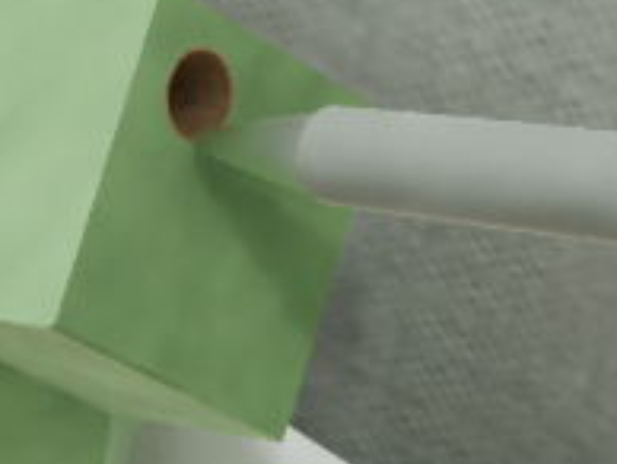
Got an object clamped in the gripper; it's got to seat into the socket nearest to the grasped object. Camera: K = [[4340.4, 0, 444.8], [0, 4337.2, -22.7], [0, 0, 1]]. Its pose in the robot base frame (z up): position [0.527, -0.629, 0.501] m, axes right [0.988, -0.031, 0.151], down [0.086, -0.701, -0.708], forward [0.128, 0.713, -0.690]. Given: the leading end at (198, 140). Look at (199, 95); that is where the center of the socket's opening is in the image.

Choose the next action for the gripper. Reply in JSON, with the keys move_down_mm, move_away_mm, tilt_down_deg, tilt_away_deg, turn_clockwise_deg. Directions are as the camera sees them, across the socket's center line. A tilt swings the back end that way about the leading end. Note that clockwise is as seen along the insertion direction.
{"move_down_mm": -4.9, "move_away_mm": 2.0, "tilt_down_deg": 0, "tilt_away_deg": 0, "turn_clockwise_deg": 0}

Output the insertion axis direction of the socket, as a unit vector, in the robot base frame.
[-0.68, 0.52, -0.52]

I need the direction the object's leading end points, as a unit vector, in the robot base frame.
[-0.68, 0.52, -0.52]

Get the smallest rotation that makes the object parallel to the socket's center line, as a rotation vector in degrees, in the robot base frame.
[0, 0, 1]
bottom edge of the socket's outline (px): (194, 140)
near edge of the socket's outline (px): (168, 91)
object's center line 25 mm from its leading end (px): (372, 159)
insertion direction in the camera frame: [-0.77, -0.05, 0.64]
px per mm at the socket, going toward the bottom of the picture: 9.1
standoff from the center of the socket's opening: 3 mm
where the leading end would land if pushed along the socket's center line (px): (181, 138)
